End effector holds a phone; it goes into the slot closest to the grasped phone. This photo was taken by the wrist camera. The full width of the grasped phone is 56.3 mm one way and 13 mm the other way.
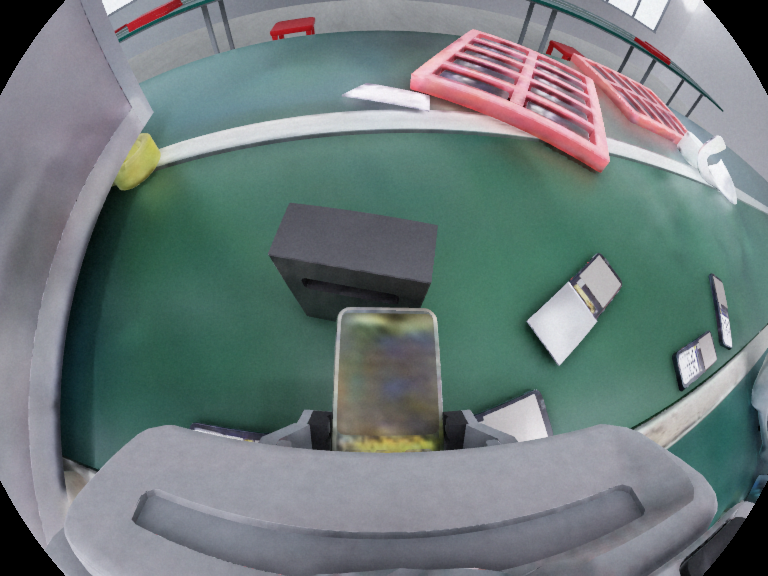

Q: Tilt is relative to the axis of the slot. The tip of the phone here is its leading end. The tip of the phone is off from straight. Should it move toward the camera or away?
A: toward

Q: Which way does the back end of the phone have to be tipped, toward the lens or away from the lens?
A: Away from the lens

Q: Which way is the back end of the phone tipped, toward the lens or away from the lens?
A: Toward the lens

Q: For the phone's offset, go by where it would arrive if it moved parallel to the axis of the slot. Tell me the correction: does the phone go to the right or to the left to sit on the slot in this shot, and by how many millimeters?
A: To the left, 23.6 millimeters

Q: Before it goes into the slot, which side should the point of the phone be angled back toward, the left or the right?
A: It should be angled back toward the right.

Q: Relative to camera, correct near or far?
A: Far

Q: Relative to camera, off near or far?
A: Near

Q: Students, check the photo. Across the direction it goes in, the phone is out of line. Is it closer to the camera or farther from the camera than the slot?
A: Closer
